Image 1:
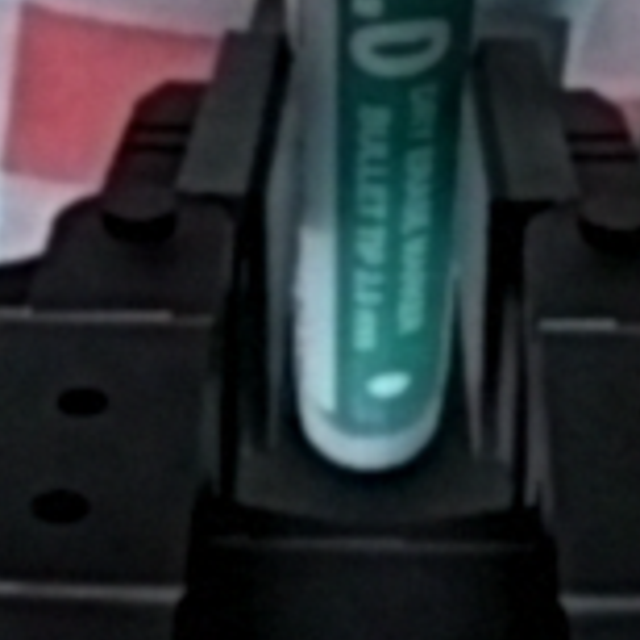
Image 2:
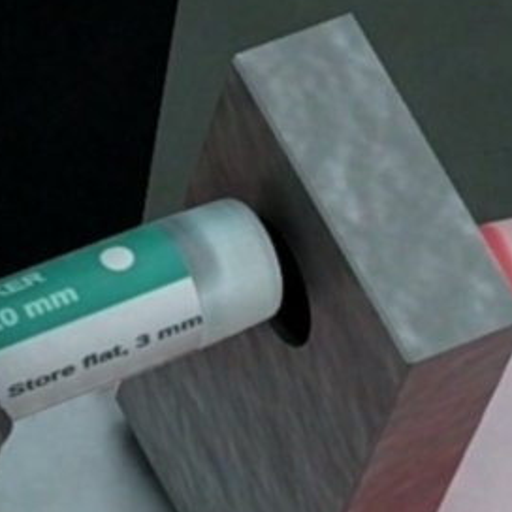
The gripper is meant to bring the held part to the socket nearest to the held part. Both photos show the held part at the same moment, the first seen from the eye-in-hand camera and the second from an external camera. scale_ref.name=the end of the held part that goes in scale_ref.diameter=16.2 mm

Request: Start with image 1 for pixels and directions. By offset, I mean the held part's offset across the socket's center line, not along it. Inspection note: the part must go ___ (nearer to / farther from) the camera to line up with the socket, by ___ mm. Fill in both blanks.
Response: Farther from, 4.7 mm

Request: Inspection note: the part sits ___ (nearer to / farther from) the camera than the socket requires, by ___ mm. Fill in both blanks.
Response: Nearer to, 4.7 mm

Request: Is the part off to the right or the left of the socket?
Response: It's off to the right.

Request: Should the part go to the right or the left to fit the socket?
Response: It should go to the left.
